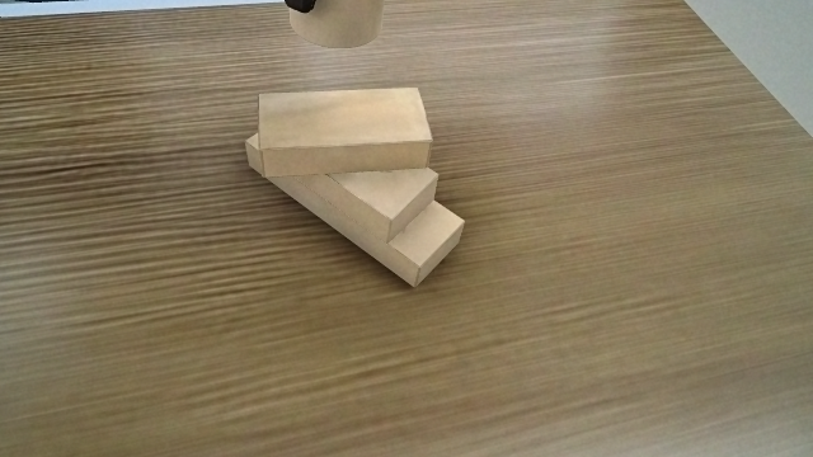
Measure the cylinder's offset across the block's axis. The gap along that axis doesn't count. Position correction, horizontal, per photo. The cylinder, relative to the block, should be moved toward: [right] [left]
Right

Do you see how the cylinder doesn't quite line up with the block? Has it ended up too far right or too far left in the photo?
It's ended up too far left.

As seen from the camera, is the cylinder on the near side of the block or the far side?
far

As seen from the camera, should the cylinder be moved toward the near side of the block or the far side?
near

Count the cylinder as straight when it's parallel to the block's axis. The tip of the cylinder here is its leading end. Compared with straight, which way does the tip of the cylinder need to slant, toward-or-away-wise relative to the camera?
Away from the camera

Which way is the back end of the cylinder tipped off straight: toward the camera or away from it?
The back end is tipped away from the camera.
